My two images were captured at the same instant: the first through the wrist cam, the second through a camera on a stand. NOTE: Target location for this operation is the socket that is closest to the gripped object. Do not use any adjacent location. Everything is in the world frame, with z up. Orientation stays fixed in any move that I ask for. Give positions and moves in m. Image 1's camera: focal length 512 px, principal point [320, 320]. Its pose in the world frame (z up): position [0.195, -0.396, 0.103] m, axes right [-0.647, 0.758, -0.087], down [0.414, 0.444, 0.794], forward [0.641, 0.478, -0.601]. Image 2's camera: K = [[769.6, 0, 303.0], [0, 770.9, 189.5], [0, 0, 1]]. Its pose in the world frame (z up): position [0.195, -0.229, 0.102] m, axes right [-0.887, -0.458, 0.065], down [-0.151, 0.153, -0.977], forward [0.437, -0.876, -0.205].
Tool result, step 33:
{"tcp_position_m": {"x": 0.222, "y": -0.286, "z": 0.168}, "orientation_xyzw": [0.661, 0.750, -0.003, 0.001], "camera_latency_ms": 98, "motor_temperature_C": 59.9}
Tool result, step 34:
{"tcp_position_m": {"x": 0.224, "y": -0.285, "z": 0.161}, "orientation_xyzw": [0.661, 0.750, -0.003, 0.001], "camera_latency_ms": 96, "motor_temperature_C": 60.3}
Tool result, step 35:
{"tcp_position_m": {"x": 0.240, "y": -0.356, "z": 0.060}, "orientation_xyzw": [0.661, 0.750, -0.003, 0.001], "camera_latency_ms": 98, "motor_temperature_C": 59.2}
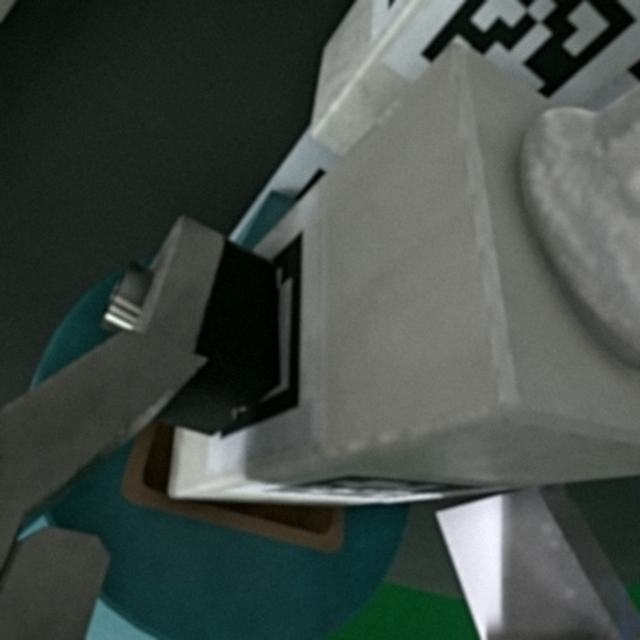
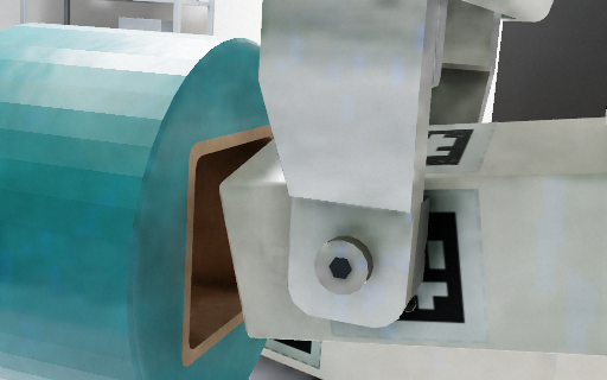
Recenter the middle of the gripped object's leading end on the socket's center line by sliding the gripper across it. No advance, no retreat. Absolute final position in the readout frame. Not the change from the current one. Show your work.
Now at {"x": 0.240, "y": -0.356, "z": 0.060}
Move by {"x": 0.000, "y": 0.002, "z": -0.001}
x: 0.240 + 0.000 = 0.240
y: -0.356 + 0.002 = -0.354
z: 0.060 - 0.001 = 0.059
=> {"x": 0.240, "y": -0.354, "z": 0.059}
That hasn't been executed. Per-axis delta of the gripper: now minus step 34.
{"x": 0.016, "y": -0.071, "z": -0.101}
